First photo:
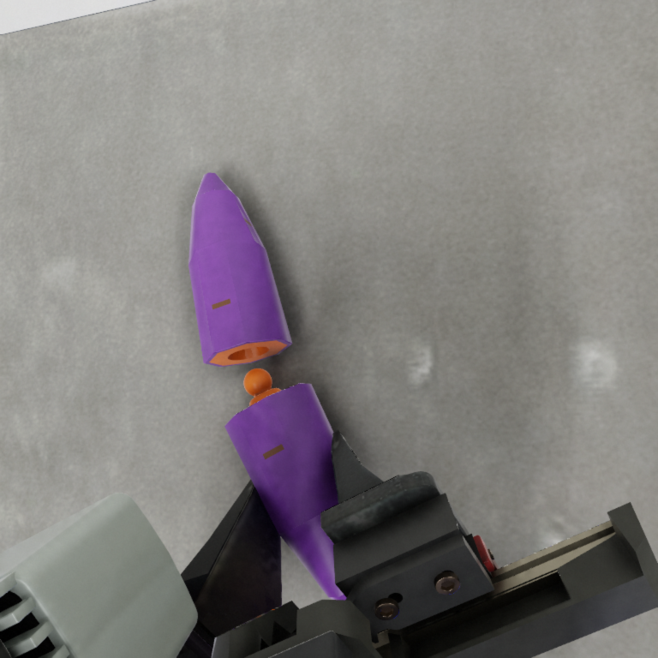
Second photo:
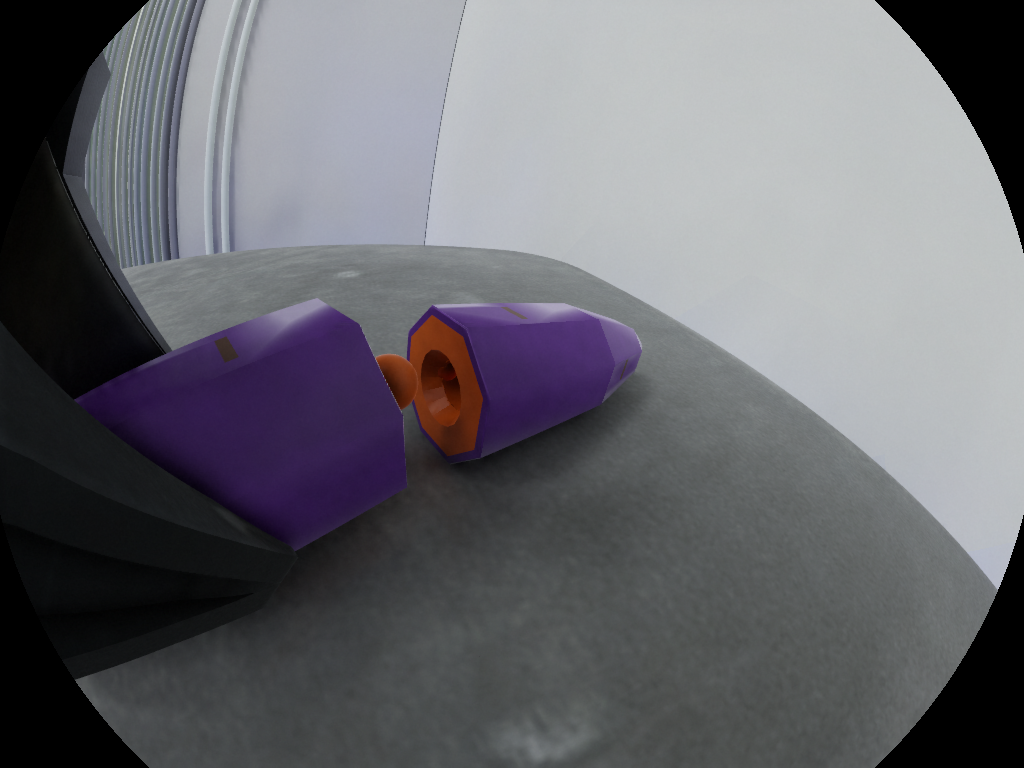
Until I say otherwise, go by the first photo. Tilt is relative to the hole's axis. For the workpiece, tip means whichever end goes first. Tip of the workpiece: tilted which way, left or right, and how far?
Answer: 13° to the left

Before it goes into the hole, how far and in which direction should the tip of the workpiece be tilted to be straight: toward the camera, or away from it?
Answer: 2° toward the camera

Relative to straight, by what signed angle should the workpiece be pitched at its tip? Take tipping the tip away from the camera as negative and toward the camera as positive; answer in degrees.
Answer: +2°

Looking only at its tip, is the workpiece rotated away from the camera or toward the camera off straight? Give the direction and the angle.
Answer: Away from the camera, 2°

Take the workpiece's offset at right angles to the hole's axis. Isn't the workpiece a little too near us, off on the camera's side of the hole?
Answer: Yes
